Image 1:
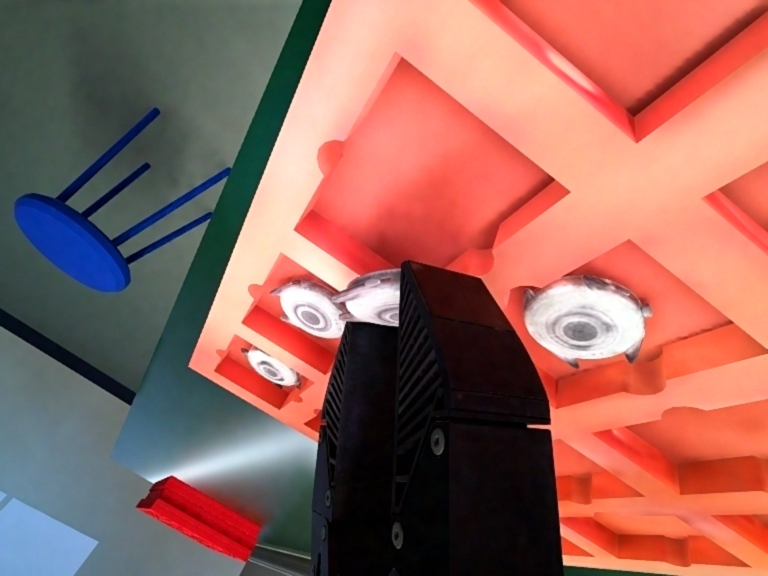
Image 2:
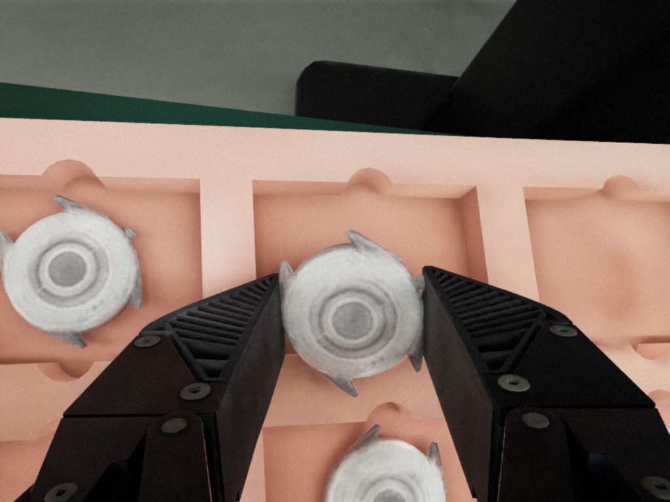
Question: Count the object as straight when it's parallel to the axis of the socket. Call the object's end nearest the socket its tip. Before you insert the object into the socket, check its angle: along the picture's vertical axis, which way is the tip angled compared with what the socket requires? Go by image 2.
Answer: Up

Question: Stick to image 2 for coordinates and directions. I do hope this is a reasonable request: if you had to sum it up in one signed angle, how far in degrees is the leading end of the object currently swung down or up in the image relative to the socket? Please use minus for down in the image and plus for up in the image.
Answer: +28°

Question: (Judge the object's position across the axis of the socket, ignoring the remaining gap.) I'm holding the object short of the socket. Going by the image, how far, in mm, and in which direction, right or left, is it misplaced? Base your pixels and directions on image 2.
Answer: 11.2 mm, left

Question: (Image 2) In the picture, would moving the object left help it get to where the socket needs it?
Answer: No

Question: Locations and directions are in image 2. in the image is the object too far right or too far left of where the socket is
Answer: too far left

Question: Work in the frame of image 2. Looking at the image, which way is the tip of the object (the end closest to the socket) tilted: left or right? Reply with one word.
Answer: right

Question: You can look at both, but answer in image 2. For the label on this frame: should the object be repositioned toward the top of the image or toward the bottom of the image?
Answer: Top
